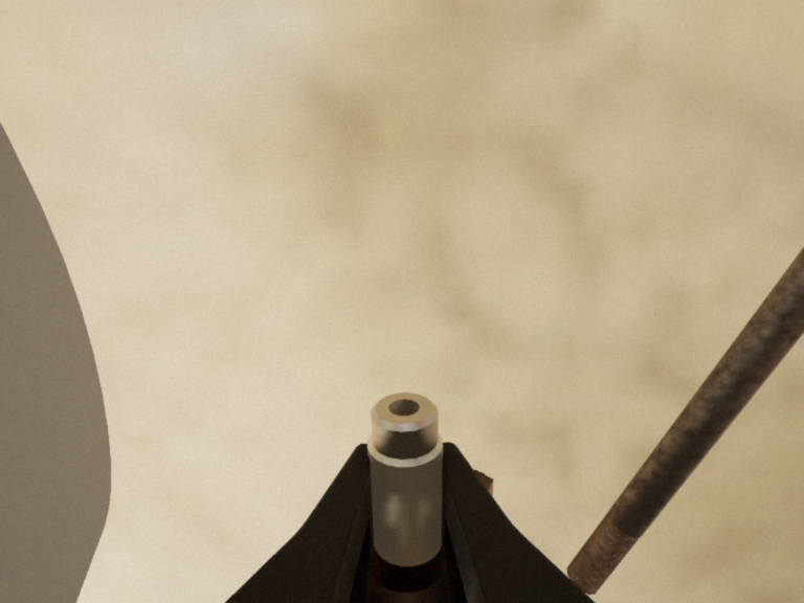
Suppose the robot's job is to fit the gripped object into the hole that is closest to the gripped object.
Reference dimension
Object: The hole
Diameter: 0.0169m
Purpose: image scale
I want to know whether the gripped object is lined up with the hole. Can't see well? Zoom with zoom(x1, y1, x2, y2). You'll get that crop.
zoom(290, 333, 560, 603)
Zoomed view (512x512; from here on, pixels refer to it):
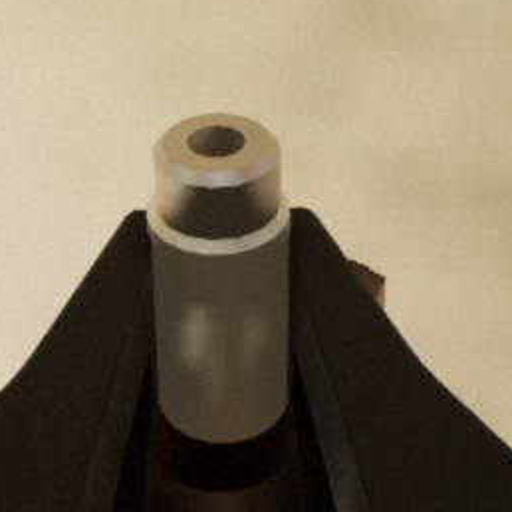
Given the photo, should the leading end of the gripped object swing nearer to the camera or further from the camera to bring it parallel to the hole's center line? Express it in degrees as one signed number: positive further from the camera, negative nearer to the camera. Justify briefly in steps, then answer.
If it were straight, the gripped object would be seen about 44° from end-on
It's seen about 44° from end-on
Its back end leans 44 - 44 = 0°
So: 0
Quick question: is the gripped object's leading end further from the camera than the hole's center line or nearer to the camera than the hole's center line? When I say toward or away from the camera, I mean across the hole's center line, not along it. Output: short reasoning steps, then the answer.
Leading end at [223, 401], hole at [220, 424]
Gap along the axis ≈ 1.2 mm
Pushed straight in, it lands at [223, 409]
Its miss has a component of 14.8 px further from the camera
Scale that way ≈ 7.26 px/mm
Offset = 14.8 / 7.26 = 2.0 mm
So: Further
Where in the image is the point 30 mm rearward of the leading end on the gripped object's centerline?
[217, 174]
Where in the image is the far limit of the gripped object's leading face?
[223, 354]
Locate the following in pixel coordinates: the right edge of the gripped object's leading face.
[285, 400]
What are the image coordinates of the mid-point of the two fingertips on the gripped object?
[220, 250]
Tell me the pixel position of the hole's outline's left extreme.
[144, 425]
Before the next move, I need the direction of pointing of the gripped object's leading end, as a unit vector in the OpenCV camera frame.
[0.03, 0.94, 0.34]
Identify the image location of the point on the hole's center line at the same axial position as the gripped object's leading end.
[220, 416]
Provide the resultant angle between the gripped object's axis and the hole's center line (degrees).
1 degree
